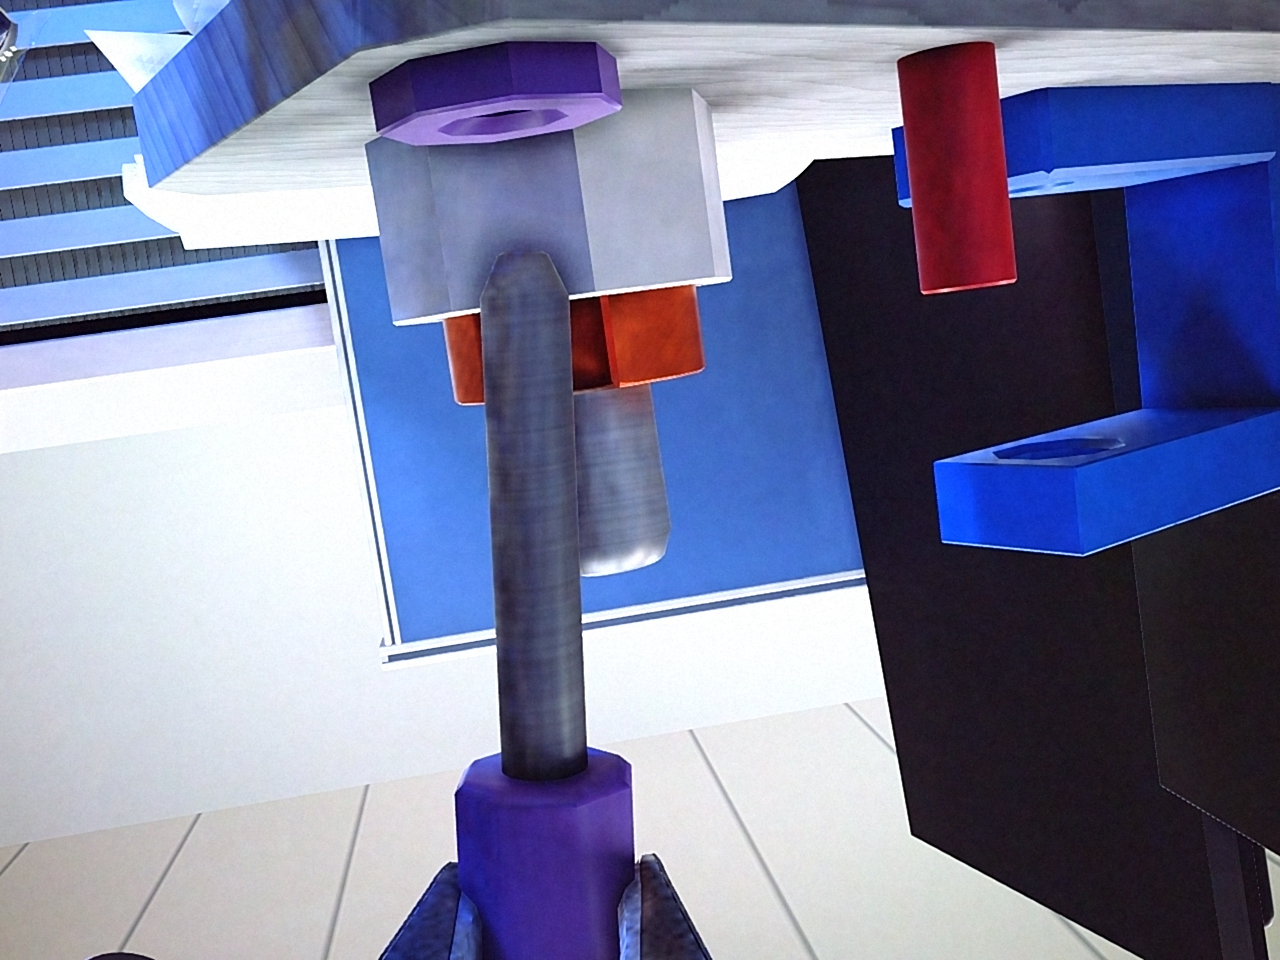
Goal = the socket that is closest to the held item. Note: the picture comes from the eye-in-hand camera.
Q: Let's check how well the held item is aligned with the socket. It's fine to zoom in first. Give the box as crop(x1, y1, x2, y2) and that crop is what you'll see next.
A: crop(190, 0, 860, 670)
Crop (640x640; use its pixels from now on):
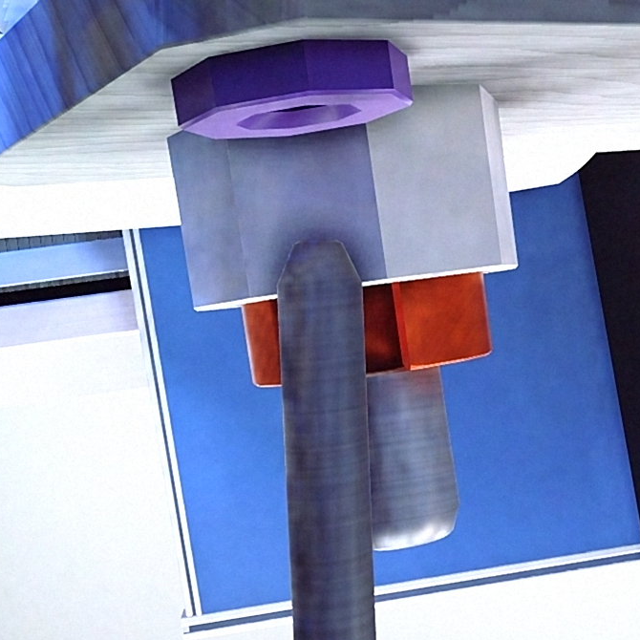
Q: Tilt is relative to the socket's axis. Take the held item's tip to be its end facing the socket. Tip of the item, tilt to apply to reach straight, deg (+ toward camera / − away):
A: 1.8°
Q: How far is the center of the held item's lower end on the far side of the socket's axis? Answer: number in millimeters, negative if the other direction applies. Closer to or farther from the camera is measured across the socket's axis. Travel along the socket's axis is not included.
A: -1.7
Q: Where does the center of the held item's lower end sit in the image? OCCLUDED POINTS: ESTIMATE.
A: (317, 241)
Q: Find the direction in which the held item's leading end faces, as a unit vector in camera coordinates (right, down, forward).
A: [-0.04, -1.00, -0.09]
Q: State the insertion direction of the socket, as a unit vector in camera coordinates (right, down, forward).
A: [-0.13, -0.98, -0.13]
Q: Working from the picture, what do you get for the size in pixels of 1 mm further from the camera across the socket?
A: 2.0
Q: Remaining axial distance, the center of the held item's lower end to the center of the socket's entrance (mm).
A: 10.2 mm
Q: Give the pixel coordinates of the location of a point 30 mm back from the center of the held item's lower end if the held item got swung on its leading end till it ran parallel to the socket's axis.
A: (369, 595)
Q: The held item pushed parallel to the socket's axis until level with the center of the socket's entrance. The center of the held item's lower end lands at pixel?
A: (299, 113)
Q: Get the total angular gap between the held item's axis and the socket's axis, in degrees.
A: 6.1°
